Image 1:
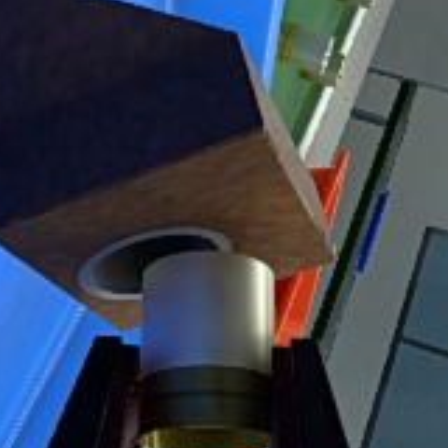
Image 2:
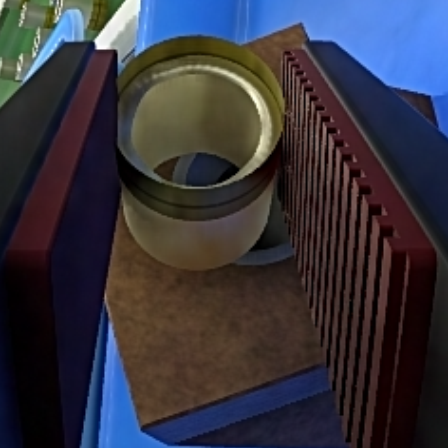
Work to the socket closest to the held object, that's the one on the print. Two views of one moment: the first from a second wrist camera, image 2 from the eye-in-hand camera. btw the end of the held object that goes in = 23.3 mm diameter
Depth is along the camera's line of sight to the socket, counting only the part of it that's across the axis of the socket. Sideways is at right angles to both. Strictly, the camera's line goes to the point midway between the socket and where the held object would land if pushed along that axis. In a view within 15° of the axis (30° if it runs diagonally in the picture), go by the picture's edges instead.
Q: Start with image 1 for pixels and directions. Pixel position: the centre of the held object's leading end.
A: (208, 275)

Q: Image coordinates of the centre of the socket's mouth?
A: (155, 265)

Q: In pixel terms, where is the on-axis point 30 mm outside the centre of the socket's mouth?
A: (191, 419)

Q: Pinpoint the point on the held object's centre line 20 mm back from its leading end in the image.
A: (208, 384)

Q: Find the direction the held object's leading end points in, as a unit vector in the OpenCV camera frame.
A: [0.01, -0.94, 0.35]

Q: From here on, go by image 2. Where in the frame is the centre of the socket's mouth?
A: (255, 182)

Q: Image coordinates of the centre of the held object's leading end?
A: (196, 202)

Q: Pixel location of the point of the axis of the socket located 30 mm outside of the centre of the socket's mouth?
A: (218, 94)

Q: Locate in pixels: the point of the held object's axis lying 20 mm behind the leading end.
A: (196, 143)

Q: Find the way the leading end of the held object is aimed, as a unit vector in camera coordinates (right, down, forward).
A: [0.02, 0.34, 0.94]

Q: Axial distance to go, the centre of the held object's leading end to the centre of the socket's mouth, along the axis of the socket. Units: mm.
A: 6.5 mm

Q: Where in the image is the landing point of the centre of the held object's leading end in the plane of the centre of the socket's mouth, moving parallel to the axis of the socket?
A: (205, 217)

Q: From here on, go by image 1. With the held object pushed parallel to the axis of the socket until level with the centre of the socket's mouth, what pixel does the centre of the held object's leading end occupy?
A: (199, 243)

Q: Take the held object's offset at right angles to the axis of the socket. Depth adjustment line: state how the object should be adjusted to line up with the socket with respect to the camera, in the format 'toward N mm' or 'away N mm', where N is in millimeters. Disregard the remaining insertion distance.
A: away 5.0 mm

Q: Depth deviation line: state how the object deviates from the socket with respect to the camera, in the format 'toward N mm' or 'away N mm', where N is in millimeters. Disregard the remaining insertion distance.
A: toward 5.0 mm

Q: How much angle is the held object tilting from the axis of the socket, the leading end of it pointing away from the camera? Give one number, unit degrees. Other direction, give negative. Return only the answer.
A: -0.2

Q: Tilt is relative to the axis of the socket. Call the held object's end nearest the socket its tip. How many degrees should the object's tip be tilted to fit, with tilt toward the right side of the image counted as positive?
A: -13.2°

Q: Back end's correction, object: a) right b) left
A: a
